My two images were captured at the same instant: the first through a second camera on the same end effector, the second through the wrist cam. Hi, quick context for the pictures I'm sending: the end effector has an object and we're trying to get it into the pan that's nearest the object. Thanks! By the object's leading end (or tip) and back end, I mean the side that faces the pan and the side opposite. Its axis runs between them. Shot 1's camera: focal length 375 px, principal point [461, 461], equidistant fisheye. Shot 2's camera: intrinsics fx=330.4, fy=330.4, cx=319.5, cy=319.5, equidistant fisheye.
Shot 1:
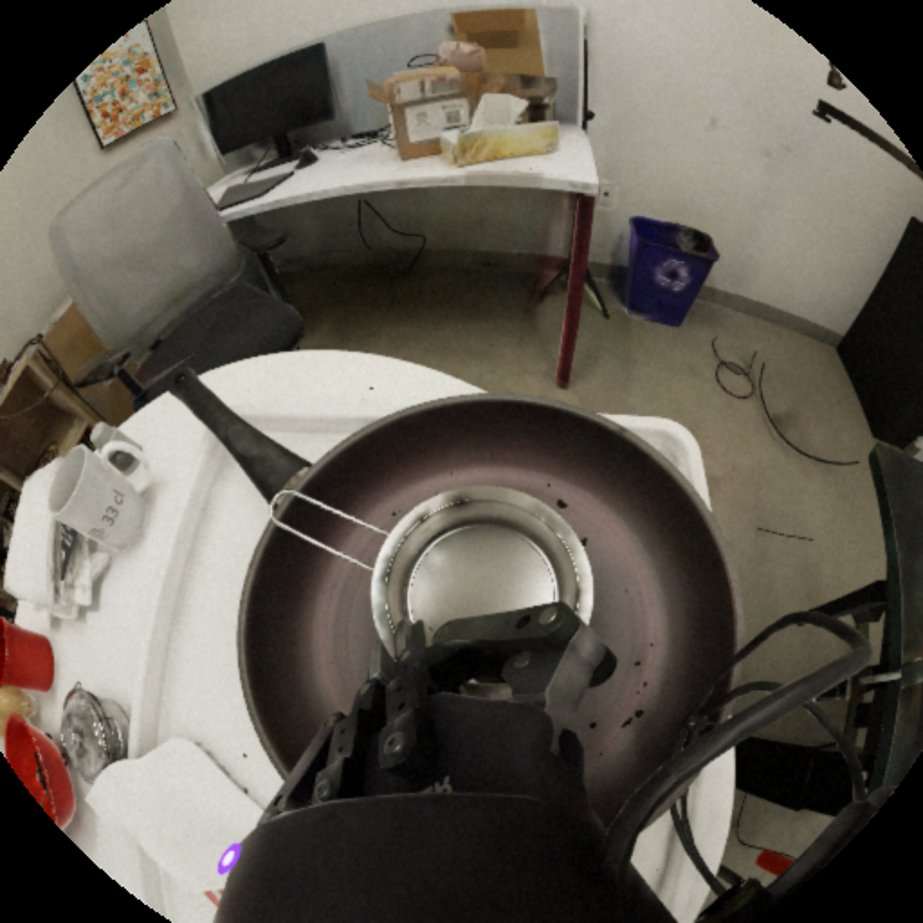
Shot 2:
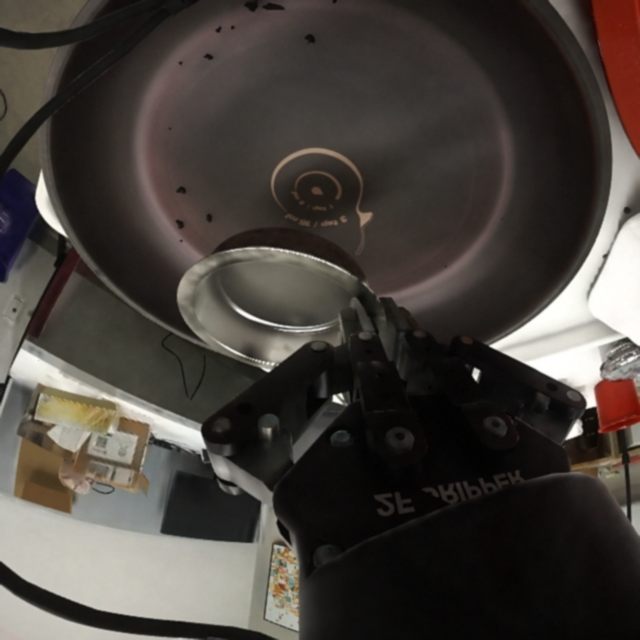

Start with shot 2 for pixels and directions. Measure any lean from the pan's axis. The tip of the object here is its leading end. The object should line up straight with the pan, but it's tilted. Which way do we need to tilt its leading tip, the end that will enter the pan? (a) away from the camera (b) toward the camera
b

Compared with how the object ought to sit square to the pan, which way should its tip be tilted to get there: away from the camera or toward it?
Toward it

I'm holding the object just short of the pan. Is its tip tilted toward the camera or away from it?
Away from the camera.

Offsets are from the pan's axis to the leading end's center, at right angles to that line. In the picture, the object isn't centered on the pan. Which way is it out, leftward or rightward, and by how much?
Leftward, 6 mm

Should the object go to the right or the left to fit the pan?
It should go to the right.

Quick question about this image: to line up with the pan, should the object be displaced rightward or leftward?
It should be displaced rightward.

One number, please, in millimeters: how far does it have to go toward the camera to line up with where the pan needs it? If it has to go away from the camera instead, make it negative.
+13 mm

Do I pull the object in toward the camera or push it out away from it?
Pull it in toward the camera, 13 mm.
